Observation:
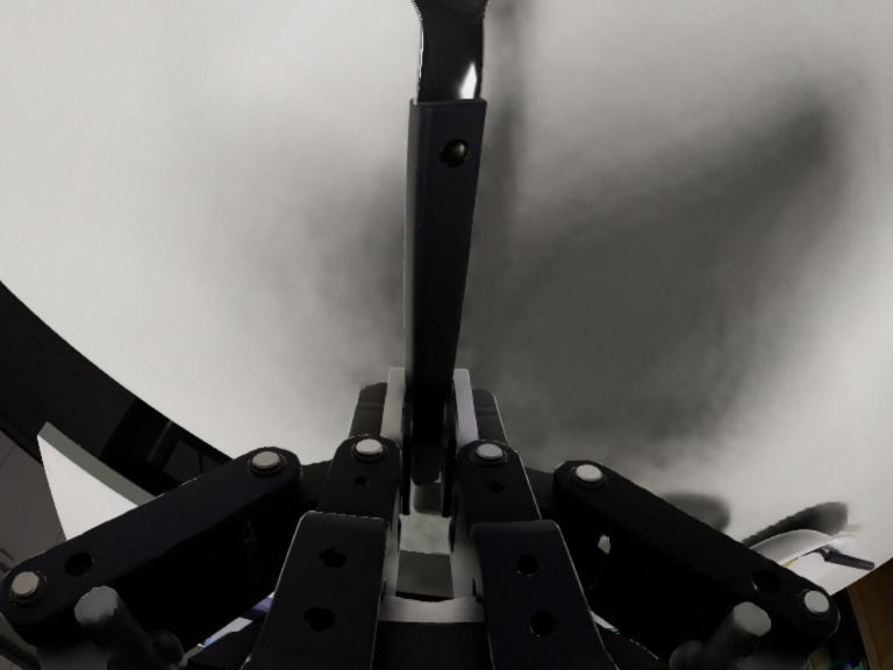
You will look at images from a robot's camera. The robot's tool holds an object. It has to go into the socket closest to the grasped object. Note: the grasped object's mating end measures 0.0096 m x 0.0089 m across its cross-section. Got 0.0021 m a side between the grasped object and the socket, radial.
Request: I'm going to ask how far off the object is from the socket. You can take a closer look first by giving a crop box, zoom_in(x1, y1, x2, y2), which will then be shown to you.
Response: zoom_in(340, 390, 510, 560)
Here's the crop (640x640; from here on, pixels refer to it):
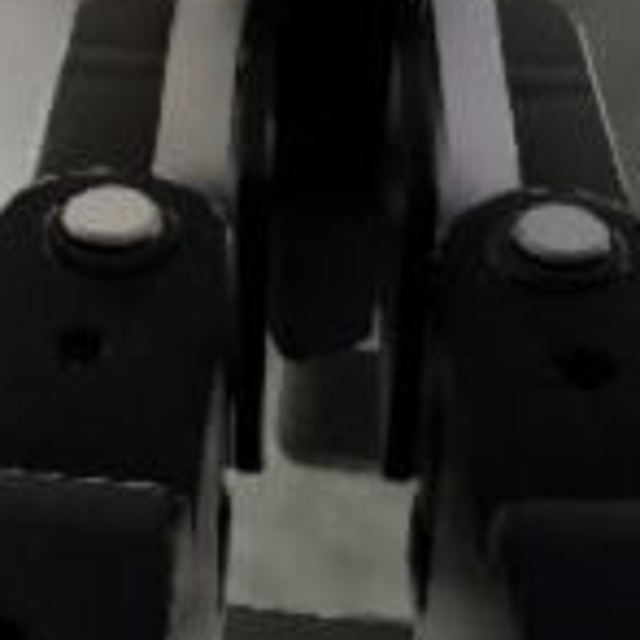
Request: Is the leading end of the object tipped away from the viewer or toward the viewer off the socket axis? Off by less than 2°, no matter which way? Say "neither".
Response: Away
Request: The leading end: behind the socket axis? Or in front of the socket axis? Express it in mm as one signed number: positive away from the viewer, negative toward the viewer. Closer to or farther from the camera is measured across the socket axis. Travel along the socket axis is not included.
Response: +5.1
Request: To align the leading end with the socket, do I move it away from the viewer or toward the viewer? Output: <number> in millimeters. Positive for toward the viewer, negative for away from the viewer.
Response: +5.1
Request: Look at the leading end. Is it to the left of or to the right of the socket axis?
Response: Left
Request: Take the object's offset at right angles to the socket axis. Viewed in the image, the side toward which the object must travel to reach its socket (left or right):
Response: Right
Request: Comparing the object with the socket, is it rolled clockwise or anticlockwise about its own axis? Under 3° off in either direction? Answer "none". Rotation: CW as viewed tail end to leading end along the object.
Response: Anticlockwise
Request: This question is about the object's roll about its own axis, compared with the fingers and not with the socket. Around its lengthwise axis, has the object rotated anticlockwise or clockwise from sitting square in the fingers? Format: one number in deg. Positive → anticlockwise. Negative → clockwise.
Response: +23
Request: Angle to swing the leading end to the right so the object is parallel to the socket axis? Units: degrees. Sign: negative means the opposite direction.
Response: -1
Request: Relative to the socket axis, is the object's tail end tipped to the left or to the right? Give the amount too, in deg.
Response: Left, 1°
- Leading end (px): (313, 317)
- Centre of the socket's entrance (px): (355, 409)
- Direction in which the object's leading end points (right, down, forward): [-0.07, 0.75, 0.66]
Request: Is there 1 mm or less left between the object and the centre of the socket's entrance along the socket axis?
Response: No
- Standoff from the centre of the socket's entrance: 6.4 mm
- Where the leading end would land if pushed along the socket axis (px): (310, 356)
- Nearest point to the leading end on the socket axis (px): (360, 372)
